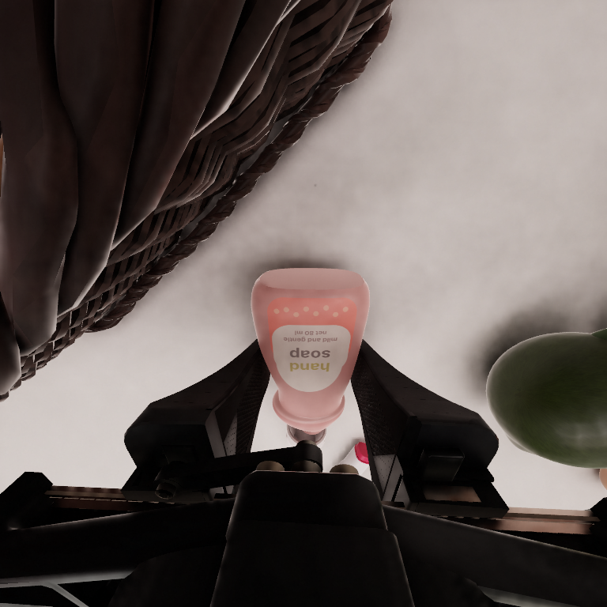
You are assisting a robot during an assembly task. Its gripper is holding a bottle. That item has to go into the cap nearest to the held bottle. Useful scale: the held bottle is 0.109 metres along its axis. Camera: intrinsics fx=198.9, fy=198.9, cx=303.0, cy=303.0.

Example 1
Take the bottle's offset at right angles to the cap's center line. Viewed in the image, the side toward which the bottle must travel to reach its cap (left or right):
Left
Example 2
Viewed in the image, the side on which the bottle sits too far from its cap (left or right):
Right
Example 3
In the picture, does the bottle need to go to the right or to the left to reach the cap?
It needs to go to the left.
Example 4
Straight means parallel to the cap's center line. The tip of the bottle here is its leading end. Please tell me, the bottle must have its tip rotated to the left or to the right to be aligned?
To the left.
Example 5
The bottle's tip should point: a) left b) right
a
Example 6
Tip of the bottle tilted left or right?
Right
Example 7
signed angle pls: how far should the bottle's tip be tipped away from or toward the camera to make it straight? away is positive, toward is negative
-10°
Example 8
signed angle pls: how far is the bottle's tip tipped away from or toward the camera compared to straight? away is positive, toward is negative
+10°
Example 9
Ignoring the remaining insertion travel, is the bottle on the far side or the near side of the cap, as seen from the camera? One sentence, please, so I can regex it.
It is on the far side.
